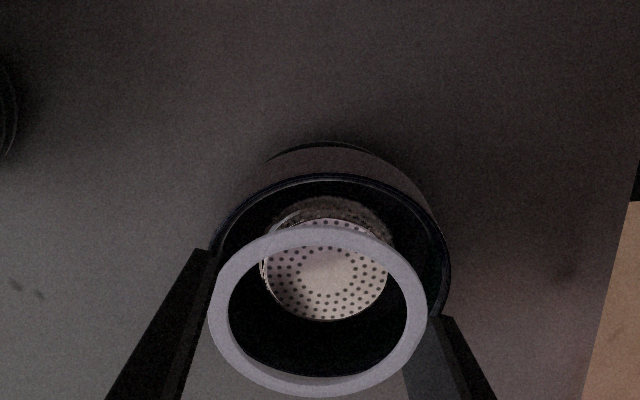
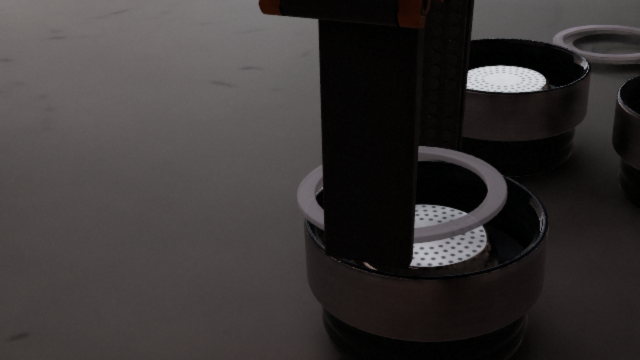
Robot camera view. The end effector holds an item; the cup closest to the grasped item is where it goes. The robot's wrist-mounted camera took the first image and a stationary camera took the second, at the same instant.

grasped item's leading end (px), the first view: [317, 317]
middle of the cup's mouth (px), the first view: [327, 286]
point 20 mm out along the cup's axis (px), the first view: [330, 337]
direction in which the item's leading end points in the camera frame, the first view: [0.00, -0.46, 0.89]
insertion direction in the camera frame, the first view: [-0.02, -0.44, 0.90]
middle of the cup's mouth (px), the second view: [424, 212]
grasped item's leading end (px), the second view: [400, 193]
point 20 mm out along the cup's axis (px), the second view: [425, 147]
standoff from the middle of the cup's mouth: 5 mm
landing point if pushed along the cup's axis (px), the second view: [400, 208]
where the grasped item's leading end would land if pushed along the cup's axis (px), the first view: [317, 305]
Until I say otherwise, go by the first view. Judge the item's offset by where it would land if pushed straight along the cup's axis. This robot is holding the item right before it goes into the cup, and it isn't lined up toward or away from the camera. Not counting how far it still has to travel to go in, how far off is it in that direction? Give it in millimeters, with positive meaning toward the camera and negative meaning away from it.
-6 mm
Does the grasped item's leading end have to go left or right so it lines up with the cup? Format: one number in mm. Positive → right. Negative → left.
3
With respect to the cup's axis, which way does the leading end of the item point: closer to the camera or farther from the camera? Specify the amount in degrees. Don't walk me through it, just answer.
closer, 2°
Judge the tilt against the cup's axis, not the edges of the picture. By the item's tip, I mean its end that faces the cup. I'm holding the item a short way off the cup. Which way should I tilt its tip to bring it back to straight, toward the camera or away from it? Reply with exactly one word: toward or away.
away
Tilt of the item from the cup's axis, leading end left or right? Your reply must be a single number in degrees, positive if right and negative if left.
1
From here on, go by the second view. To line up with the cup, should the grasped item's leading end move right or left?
right
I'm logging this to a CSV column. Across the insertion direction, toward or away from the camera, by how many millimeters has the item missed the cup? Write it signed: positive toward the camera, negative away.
-2
